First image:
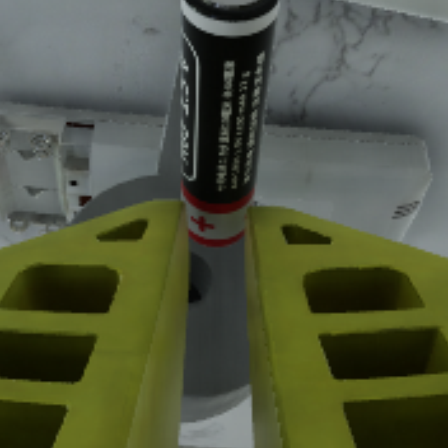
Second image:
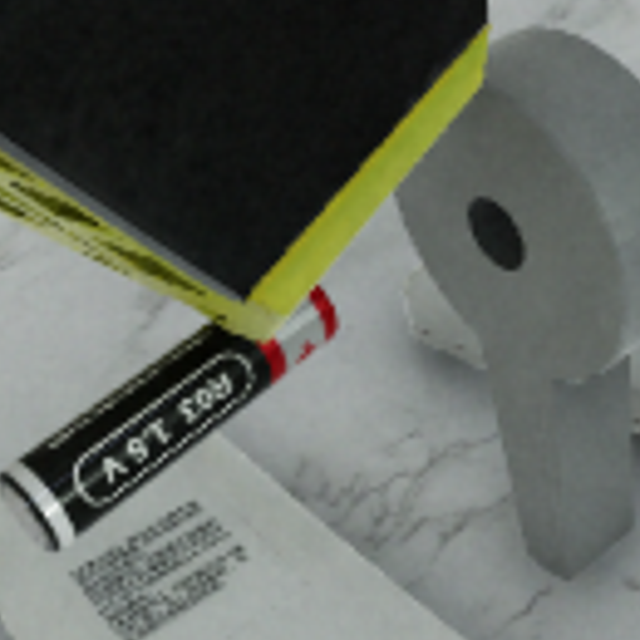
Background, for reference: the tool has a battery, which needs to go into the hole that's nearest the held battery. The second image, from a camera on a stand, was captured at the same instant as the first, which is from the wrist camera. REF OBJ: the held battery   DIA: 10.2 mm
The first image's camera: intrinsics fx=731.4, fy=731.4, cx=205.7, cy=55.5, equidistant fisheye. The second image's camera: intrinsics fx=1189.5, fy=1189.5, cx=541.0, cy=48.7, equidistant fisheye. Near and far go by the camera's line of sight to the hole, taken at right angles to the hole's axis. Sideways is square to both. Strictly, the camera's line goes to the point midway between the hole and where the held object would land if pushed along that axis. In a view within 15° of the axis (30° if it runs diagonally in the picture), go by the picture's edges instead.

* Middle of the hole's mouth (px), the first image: (183, 276)
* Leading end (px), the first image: (215, 223)
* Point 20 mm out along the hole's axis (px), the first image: (204, 219)
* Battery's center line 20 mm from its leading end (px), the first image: (221, 137)
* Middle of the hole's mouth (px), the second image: (496, 234)
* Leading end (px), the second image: (315, 297)
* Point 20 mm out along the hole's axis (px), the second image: (380, 305)
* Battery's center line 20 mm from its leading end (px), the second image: (193, 389)
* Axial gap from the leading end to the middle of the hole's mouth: 28.4 mm
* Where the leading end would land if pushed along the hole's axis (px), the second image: (489, 196)
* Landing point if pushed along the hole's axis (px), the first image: (181, 305)

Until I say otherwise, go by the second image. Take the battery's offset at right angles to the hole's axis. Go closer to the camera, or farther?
Farther.

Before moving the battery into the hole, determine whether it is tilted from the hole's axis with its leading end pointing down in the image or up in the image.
Up

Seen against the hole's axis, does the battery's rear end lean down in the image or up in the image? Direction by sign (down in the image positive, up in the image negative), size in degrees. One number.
6

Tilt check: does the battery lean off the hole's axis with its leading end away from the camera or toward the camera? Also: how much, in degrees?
8 degrees away
